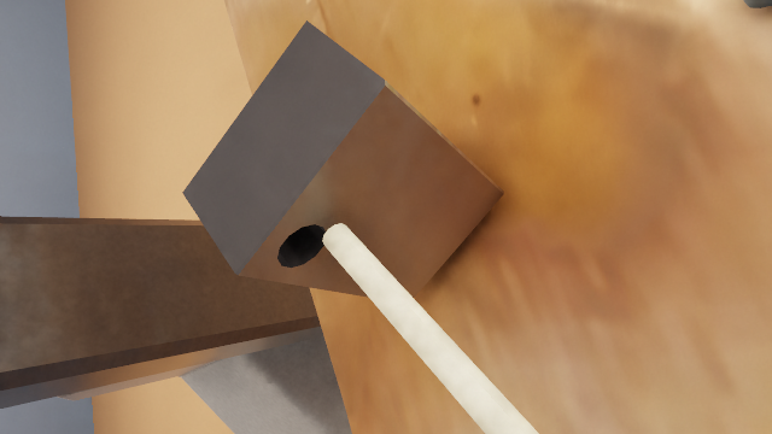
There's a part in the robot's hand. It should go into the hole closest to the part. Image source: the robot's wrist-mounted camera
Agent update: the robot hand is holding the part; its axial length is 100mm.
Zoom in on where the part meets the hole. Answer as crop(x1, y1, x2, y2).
crop(240, 130, 450, 340)
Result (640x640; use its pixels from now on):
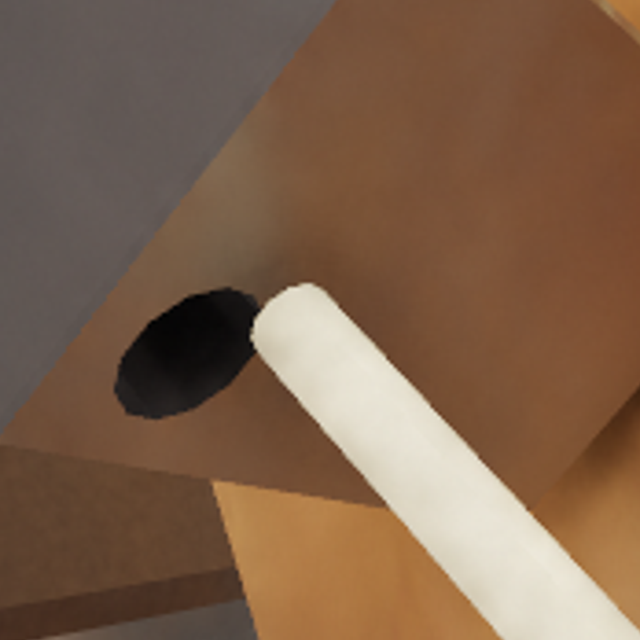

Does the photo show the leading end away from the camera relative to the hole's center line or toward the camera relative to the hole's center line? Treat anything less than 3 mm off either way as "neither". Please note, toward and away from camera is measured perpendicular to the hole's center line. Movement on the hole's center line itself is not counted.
neither

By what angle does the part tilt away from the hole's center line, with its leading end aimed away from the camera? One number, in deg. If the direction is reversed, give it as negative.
1

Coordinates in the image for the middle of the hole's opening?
(191, 355)

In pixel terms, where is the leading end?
(288, 319)

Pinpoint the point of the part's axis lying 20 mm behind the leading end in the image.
(523, 581)

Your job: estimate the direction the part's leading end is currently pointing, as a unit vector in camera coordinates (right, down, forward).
[-0.60, -0.59, 0.54]

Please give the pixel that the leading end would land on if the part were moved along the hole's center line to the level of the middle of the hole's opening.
(265, 292)

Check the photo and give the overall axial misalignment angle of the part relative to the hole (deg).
1 degree
